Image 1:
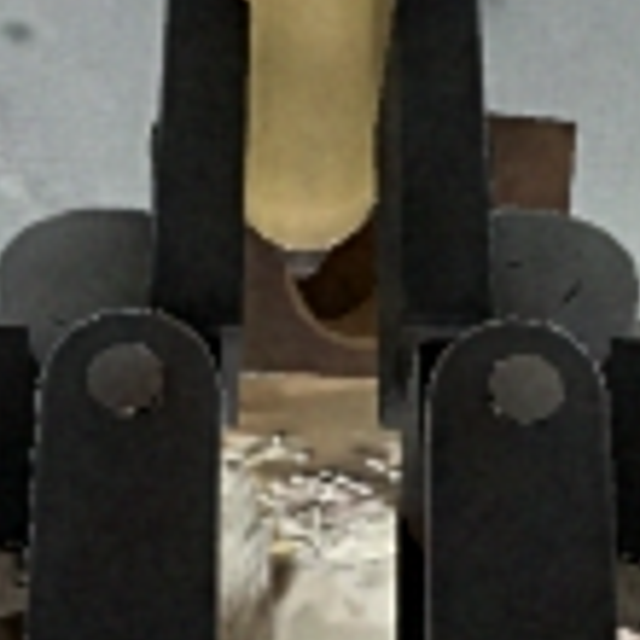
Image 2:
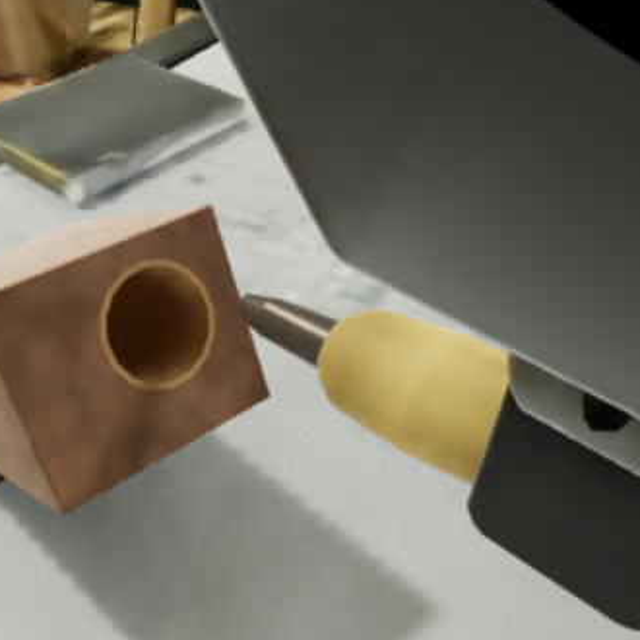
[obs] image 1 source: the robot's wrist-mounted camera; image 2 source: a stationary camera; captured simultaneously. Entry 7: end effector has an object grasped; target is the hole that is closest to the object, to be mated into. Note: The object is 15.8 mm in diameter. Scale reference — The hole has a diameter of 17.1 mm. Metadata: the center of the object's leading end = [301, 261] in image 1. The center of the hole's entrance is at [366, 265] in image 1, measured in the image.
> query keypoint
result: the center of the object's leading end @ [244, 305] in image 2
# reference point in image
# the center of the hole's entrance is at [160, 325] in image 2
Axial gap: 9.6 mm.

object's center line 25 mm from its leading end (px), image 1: [306, 166]
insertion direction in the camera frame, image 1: [-0.12, 0.02, 0.99]
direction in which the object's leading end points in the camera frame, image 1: [-0.01, 0.42, 0.91]
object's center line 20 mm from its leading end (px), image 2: [358, 359]
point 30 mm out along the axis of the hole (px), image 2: [286, 340]
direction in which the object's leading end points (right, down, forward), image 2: [-0.74, -0.43, 0.52]
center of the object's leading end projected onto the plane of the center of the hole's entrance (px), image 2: [207, 302]
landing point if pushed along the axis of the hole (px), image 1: [290, 259]
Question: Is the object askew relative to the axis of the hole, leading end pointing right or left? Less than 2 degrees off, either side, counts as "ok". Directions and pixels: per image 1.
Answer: right
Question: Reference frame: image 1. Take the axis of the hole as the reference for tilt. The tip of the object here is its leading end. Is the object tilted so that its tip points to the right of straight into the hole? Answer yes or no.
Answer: yes
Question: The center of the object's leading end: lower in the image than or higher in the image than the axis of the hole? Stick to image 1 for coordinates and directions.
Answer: higher
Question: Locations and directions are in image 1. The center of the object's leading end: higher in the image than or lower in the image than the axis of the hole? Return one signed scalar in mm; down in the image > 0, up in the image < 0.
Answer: -0.7
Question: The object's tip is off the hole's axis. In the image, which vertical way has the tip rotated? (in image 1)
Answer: Down
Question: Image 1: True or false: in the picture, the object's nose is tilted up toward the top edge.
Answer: False
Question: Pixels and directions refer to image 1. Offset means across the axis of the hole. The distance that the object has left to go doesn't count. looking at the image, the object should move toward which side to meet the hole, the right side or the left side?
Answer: the right side
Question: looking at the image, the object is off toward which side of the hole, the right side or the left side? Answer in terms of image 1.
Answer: the left side
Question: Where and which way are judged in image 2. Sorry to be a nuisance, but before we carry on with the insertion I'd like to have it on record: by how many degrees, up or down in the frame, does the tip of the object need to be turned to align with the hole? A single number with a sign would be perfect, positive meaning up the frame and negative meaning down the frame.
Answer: -16.6°
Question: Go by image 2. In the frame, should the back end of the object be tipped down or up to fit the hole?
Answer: up
